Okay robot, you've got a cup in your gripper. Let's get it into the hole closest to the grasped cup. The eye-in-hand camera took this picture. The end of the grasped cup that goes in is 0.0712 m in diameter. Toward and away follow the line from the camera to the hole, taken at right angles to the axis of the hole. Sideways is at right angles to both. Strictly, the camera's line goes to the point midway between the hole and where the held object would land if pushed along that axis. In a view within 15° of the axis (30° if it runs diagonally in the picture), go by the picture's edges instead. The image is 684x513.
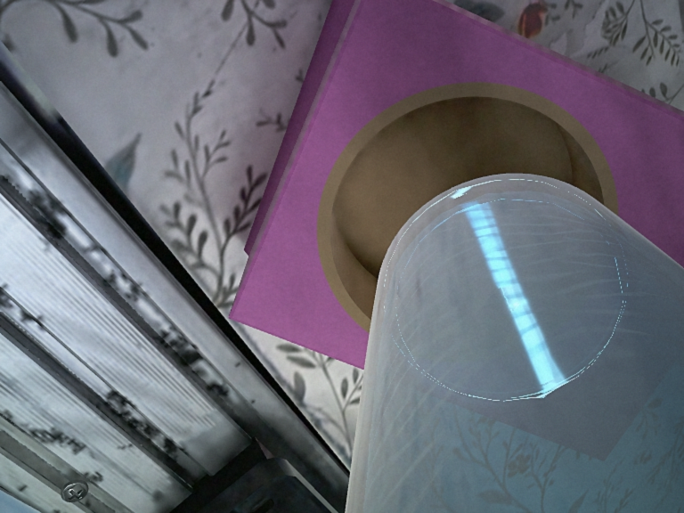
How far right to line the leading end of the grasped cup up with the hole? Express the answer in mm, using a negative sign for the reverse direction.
-3.4

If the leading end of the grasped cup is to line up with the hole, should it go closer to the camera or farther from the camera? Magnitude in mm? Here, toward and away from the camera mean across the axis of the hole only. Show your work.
Leading end at (504,295), hole at (466,233)
Gap along the axis ≈ 12.1 mm
Pushed straight in, it lands at (496,275)
Its miss has a component of 50.3 px farther from the camera
Scale that way ≈ 3.34 px/mm
Offset = 50.3 / 3.34 = 15.1 mm
Answer: closer, 15.1 mm

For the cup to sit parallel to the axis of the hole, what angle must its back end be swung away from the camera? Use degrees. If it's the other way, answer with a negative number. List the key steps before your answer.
If it were straight, the cup would be seen about 28° from end-on
It's seen about 27° from end-on
Its back end leans 28 - 27 = 1° closer to the camera, so its leading end points farther from the camera
Answer: 1

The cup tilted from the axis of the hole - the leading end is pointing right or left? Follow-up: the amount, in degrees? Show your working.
Leading end at (504,295)
50 mm back along its center line: (546,402)
If it were straight, that would be at (549,406)
The difference has a component of 1.6 px left
At about 5.12 px/mm, that's 1.6 / 5.12 = 0.3 mm
Its back end leans asin(0.3 / 50) = 0° that way
Answer: 0°

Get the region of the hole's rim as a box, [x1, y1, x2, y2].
[331, 97, 604, 350]

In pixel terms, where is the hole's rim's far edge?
(509,343)

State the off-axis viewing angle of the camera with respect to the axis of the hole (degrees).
23°
